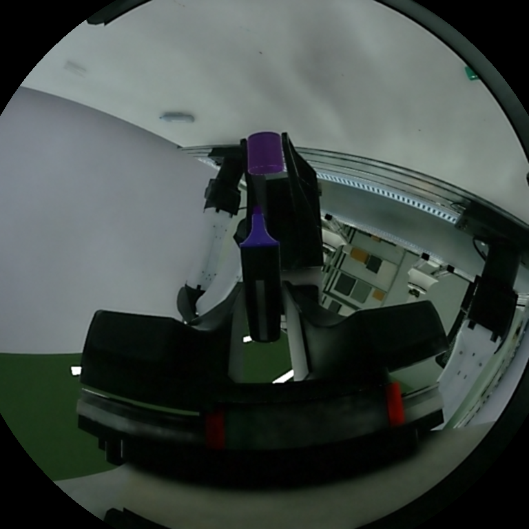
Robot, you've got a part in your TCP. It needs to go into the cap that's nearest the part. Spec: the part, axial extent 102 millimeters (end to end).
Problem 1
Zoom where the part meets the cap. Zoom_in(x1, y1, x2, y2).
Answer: zoom_in(190, 140, 300, 250)
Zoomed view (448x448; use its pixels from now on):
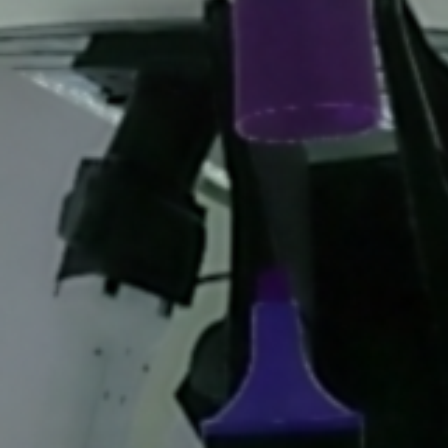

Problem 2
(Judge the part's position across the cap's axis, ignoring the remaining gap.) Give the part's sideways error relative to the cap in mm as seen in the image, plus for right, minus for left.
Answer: -8 mm

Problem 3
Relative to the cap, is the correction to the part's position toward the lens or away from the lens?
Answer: Away from the lens

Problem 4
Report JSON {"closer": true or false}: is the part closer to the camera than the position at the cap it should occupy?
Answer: {"closer": true}

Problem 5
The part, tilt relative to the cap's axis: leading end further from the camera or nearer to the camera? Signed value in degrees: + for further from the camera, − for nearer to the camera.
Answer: -8

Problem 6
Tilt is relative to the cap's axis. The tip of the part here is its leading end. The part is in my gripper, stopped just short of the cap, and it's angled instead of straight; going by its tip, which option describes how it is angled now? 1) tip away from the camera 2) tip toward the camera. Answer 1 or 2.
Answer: 2
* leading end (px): x=273, y=265
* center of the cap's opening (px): x=309, y=123
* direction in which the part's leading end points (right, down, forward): [-0.05, -0.98, -0.17]
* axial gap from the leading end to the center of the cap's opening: 29 mm
